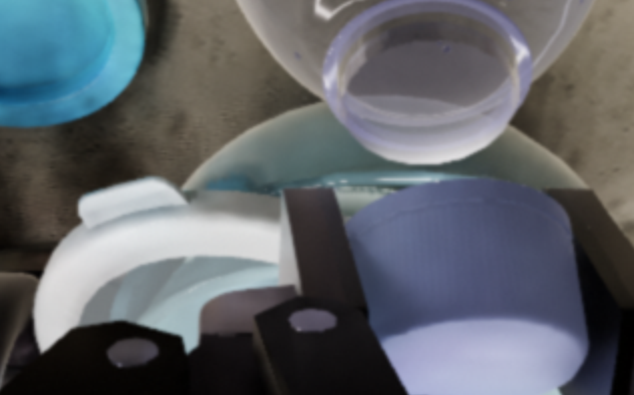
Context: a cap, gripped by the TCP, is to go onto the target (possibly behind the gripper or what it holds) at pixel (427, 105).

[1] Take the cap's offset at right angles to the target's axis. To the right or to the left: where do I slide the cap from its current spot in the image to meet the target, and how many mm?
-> To the left, 1.7 mm

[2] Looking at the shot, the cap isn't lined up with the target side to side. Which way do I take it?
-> Left

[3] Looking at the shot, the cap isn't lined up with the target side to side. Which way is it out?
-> Right

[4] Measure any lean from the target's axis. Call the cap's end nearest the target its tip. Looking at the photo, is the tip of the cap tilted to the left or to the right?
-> To the left.

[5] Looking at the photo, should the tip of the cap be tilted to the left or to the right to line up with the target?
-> To the right.

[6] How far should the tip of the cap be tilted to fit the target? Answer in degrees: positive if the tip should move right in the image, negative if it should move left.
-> +2°

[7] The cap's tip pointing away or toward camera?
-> toward

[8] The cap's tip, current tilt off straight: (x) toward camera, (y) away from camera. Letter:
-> x

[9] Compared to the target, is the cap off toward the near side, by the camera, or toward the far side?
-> Toward the far side, 0.7 mm.

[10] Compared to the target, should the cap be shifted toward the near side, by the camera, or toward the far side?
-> Toward the near side, 0.7 mm.
